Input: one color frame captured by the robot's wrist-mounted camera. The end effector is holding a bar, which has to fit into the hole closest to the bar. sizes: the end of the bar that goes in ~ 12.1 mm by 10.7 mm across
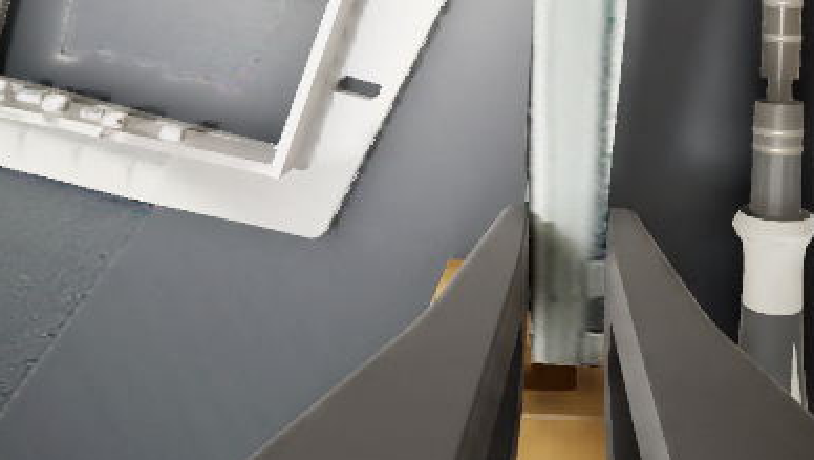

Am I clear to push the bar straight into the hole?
Not yet. Swing the bar's tail end 19 degrees away from the camera, pivoting on its leading end. Move the bar 4 mm left and 2 mm away from the camera. Then push it straight in.
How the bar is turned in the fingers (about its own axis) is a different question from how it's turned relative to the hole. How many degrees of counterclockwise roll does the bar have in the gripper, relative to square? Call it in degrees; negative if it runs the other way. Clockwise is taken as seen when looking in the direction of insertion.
-2
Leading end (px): [567, 338]
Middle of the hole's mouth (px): [536, 366]
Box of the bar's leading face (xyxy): [528, 308, 602, 372]
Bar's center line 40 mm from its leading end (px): [576, 98]
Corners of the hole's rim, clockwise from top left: [498, 344], [577, 347], [577, 392], [489, 388]
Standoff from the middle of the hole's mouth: 6 mm
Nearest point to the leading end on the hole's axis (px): [537, 330]
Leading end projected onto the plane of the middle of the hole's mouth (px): [565, 375]
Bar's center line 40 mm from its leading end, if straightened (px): [576, 69]
